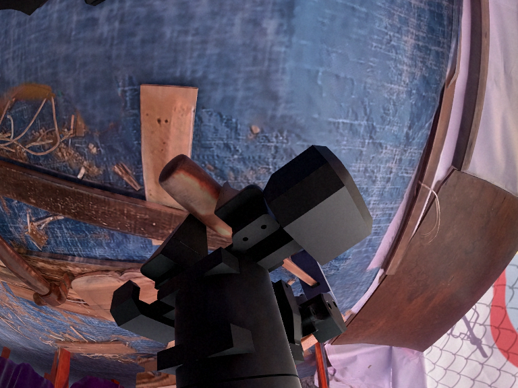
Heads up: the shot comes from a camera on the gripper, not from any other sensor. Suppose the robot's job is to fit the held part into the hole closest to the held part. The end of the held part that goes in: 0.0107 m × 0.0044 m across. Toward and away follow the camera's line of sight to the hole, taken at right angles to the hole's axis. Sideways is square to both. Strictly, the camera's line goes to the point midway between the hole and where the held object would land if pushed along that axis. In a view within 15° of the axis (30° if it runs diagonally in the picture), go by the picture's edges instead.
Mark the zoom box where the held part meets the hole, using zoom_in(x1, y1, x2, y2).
zoom_in(280, 230, 380, 330)
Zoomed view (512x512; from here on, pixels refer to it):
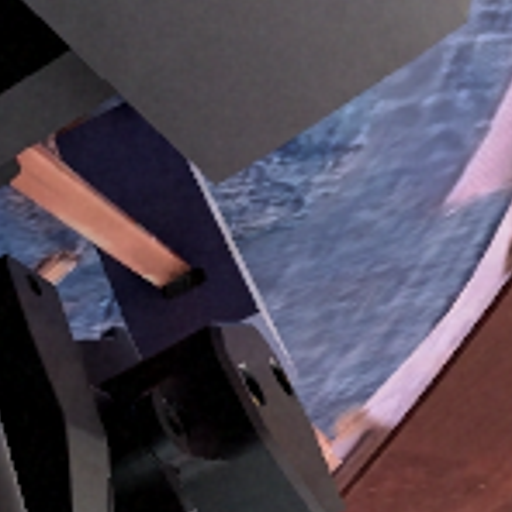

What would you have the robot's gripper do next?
Tilt the held part's rear end 9 degrees right and 2 degrees to the far side, pivoting on its leading end. Move the held part 1.0 mm right and 2.1 mm to the near side. Then guide it straight in.

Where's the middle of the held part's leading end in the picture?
(175, 277)

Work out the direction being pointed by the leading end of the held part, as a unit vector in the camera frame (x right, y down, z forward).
[0.57, 0.59, 0.58]

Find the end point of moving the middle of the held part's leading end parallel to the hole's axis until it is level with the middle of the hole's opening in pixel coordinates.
(177, 280)

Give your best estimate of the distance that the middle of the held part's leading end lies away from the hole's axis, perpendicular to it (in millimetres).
2.3
